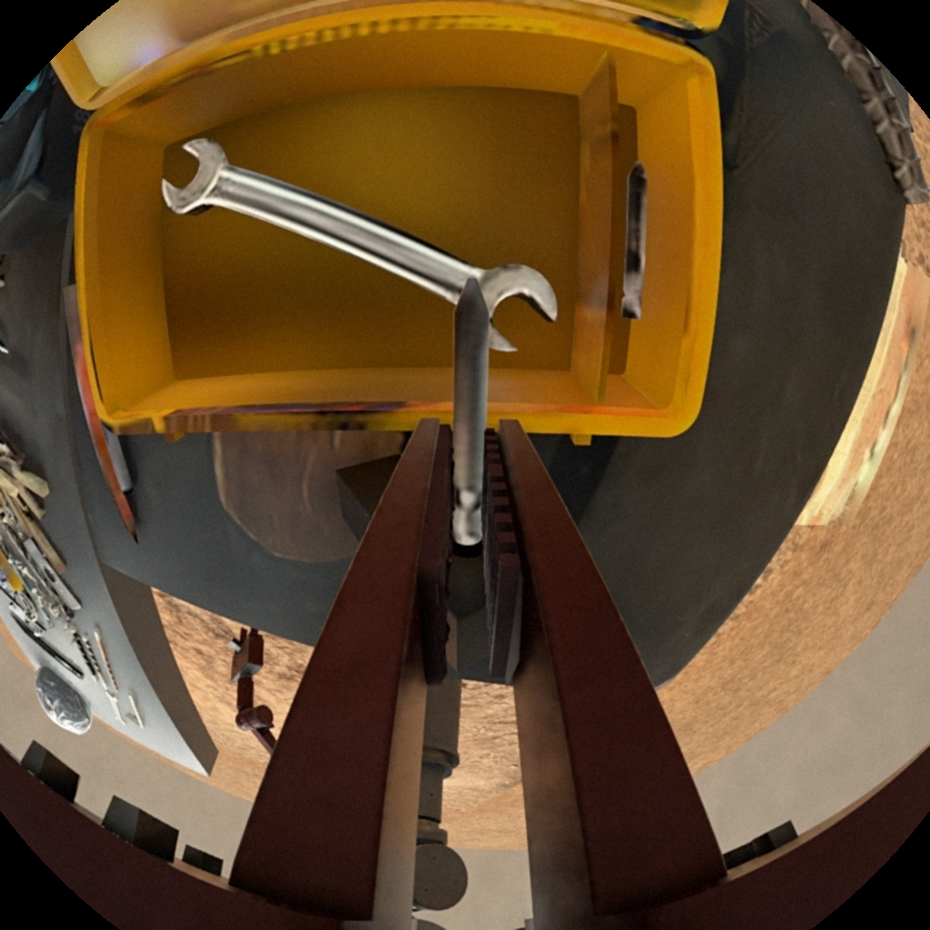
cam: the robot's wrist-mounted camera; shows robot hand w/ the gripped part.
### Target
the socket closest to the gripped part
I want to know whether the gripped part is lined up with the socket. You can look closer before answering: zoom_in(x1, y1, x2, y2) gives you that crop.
zoom_in(320, 410, 540, 630)
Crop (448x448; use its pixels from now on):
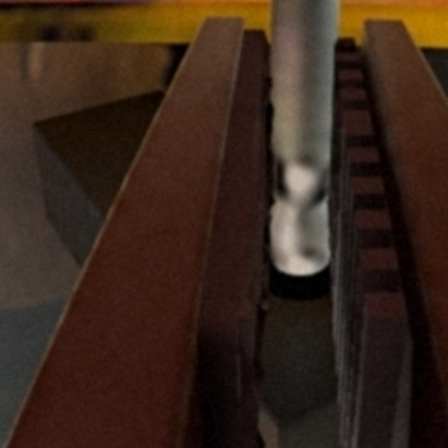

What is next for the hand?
Shift the gripped part 4.2 mm away from the camera. Then slide it straight in.

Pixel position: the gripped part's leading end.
(300, 259)

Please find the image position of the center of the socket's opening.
(300, 273)

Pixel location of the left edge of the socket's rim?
(256, 273)

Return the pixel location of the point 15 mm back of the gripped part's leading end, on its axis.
(302, 135)

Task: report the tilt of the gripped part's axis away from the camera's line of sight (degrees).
53.9

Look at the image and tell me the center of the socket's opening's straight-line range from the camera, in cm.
9.4 cm

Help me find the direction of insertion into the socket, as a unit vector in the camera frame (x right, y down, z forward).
[-0.01, 0.90, 0.44]

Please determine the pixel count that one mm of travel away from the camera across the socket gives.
5.2

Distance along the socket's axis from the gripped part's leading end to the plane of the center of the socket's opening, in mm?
5.2 mm

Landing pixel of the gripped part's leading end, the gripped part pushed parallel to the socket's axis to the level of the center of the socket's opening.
(299, 296)
